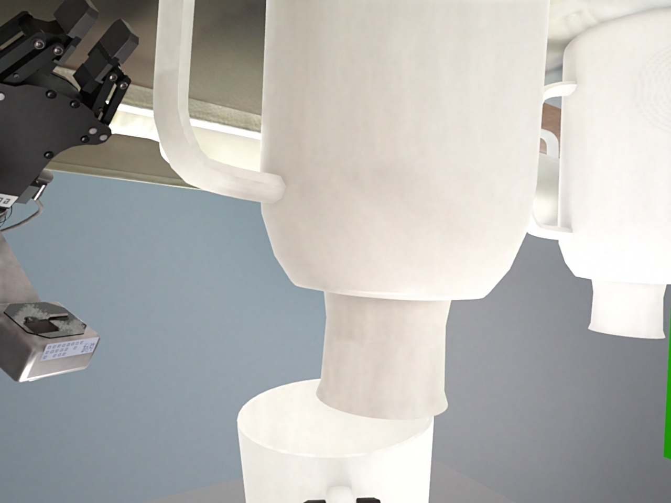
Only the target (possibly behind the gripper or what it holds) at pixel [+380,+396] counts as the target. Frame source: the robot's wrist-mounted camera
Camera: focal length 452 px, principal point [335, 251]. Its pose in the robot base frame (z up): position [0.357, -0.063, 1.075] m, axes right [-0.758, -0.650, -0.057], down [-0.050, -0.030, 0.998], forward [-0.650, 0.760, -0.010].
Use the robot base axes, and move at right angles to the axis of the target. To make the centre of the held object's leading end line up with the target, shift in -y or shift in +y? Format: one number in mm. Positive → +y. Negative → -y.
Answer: -13.2

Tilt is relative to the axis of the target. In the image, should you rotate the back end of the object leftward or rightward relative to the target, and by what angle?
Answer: Leftward, 4°

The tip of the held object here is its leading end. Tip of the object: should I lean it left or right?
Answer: Right.

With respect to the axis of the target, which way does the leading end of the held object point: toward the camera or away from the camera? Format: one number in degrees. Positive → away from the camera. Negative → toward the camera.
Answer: -4

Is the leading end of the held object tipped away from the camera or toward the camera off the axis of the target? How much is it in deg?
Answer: Toward, 4°

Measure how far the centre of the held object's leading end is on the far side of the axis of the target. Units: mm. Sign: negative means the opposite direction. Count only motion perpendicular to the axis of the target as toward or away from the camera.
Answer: -2.1

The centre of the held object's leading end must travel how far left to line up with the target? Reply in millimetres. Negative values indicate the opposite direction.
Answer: -21.1

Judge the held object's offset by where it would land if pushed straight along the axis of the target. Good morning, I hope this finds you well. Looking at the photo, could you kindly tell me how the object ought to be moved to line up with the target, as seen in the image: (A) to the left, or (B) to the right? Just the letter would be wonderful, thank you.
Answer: B

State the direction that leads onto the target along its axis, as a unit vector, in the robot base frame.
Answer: [0.00, 0.00, -1.00]

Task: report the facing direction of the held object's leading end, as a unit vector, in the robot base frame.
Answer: [0.10, 0.01, -1.00]

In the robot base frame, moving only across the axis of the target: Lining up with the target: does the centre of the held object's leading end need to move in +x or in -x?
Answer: -x

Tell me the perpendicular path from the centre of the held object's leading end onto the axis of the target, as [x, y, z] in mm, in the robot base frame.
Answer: [-16.5, -13.2, 0.0]

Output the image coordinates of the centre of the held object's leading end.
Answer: [335, 409]

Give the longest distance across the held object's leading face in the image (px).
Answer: 196 px

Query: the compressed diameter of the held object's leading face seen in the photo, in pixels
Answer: 79 px

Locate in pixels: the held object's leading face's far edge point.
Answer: [340, 378]

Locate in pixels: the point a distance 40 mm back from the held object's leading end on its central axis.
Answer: [337, 491]

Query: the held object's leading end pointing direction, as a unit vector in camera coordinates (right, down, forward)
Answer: [-0.02, -1.00, -0.05]

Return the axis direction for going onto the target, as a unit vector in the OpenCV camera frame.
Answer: [0.06, -1.00, 0.01]

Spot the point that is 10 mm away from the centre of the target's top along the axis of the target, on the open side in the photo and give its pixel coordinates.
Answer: [379, 417]

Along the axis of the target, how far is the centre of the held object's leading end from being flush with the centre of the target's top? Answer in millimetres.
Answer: 7.4 mm

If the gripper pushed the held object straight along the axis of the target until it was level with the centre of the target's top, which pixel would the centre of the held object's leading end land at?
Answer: [336, 393]

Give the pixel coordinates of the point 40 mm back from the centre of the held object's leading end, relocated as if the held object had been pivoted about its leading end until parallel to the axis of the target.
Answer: [330, 494]

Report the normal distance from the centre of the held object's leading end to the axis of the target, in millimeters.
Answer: 21.2 mm
